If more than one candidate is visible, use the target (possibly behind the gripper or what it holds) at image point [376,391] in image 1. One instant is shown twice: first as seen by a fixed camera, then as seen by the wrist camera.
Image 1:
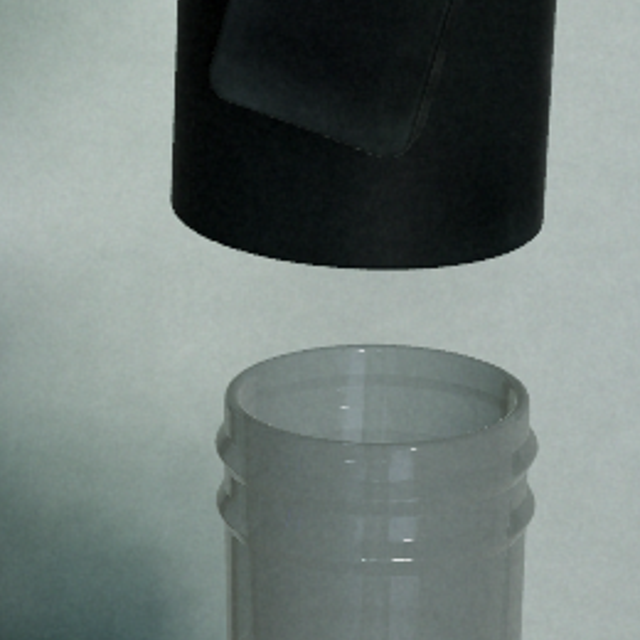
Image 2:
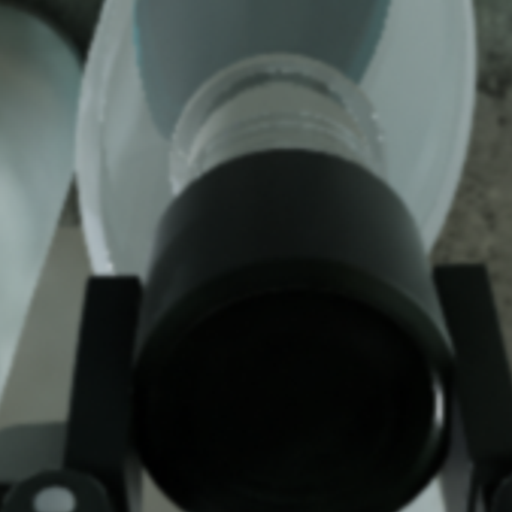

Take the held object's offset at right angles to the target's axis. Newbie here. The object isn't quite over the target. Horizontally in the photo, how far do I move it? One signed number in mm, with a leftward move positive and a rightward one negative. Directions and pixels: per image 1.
-2.5 mm
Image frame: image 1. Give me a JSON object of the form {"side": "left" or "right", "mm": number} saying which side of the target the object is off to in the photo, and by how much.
{"side": "left", "mm": 2.5}
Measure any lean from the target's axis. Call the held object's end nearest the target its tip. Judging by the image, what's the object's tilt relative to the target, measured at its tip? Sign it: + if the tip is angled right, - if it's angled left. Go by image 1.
-2.4°
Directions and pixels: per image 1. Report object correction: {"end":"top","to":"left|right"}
{"end":"top","to":"left"}
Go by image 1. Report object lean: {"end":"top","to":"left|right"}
{"end":"top","to":"right"}
